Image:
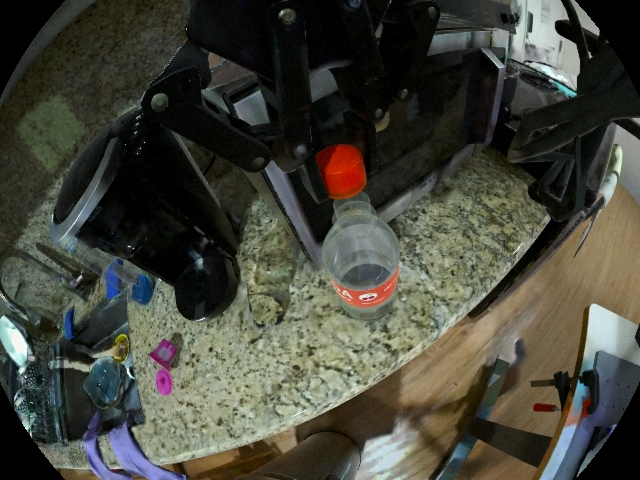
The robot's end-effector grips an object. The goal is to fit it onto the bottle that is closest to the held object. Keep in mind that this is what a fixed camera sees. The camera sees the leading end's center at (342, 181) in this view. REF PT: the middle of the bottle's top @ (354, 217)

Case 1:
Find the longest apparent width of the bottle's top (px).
45 px

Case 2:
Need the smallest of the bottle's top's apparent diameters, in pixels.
35 px

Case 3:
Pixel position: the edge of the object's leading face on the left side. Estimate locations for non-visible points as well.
(319, 187)

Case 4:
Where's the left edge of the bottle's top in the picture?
(332, 221)

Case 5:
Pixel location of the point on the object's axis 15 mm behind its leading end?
(337, 163)

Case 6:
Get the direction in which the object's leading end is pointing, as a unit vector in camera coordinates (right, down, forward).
[0.25, 0.56, 0.79]

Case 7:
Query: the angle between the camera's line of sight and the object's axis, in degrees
49°

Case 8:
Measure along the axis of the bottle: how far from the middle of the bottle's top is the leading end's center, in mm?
34.6 mm

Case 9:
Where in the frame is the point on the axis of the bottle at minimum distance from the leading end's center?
(347, 183)

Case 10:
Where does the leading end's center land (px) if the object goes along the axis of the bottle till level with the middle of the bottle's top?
(350, 215)

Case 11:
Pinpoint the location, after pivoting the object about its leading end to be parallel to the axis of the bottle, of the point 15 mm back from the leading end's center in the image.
(338, 163)
